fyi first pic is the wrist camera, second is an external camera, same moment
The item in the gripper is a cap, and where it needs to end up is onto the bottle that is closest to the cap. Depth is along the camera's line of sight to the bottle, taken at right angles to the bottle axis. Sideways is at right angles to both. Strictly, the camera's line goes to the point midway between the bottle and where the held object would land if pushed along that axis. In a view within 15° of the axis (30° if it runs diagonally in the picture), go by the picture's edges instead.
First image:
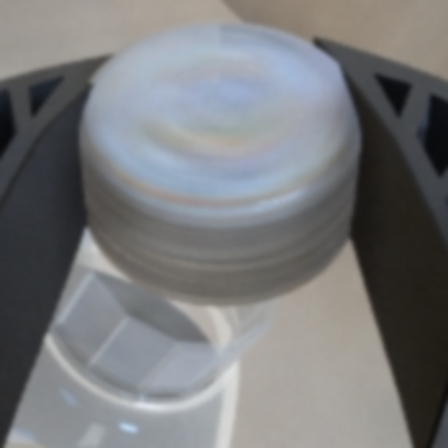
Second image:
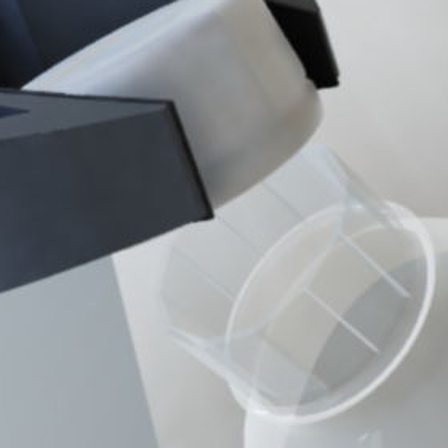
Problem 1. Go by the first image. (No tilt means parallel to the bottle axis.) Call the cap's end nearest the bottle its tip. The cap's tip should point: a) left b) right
a
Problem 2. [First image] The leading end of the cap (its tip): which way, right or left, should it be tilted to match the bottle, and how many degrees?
Left, 21°
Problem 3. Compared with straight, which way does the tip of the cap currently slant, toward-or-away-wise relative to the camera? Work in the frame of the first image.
Away from the camera
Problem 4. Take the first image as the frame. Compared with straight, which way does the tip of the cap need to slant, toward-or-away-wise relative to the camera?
Toward the camera
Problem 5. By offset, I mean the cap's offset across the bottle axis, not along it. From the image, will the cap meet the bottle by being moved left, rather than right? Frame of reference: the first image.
No
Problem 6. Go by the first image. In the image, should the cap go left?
No
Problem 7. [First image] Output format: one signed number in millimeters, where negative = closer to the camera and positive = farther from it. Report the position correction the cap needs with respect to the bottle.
-2
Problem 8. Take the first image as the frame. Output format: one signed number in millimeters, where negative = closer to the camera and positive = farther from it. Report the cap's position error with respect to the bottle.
2
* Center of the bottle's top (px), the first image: (184, 260)
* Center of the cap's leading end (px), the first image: (220, 198)
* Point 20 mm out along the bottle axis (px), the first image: (239, 186)
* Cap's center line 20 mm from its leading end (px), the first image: (220, 104)
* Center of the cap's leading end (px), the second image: (191, 176)
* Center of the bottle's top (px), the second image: (246, 238)
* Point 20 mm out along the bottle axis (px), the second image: (154, 158)
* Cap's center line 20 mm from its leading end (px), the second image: (122, 48)
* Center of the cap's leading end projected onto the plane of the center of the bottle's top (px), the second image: (257, 234)
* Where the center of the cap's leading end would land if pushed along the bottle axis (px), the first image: (182, 250)
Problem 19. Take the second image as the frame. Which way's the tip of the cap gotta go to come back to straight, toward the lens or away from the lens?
Away
